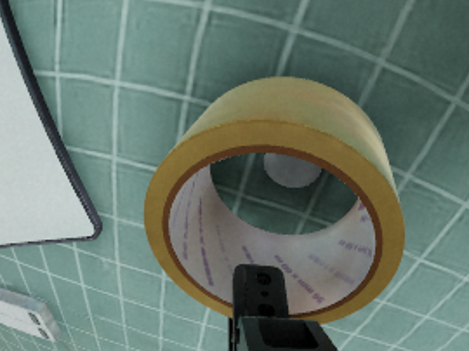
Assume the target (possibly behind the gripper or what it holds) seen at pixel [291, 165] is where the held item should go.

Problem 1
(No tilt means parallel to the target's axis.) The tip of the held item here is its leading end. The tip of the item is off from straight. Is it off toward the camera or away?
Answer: away
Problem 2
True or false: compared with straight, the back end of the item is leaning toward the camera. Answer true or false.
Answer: true
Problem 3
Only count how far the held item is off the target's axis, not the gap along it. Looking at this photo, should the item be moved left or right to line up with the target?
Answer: It should be moved right.
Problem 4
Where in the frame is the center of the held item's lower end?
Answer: [285, 173]
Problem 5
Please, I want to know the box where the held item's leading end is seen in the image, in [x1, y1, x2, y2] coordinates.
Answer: [189, 76, 387, 249]
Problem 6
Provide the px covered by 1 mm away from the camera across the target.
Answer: 1.8
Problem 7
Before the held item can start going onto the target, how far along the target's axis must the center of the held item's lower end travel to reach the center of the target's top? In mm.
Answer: 8.1 mm
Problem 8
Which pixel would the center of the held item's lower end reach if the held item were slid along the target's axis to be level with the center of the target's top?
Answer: [287, 165]
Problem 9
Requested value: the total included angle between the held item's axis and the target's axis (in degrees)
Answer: 2°
